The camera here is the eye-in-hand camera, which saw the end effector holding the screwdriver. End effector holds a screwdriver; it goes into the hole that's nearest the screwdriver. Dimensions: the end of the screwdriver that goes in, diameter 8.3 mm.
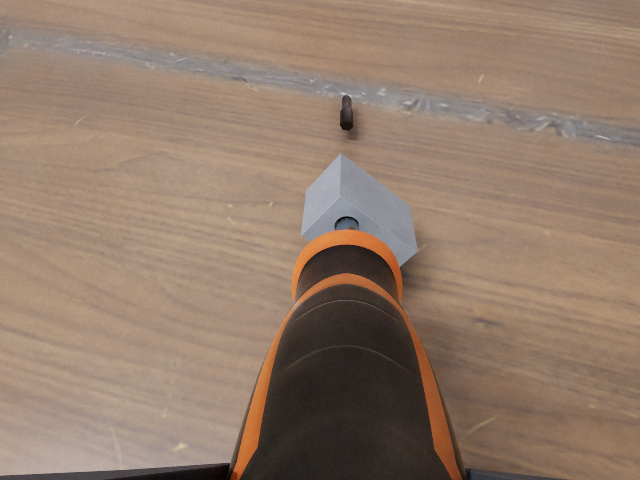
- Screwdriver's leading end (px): (347, 227)
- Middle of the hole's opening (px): (346, 226)
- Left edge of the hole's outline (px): (334, 226)
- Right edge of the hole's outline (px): (359, 226)
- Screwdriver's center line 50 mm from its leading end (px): (347, 280)
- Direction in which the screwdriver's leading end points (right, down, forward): [0.05, -0.33, 0.94]
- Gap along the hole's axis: 1.1 mm
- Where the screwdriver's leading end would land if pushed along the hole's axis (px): (347, 226)
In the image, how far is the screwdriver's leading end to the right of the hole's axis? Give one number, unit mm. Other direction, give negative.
0.1
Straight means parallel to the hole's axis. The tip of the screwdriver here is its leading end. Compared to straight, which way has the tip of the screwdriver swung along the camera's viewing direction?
Away from the camera
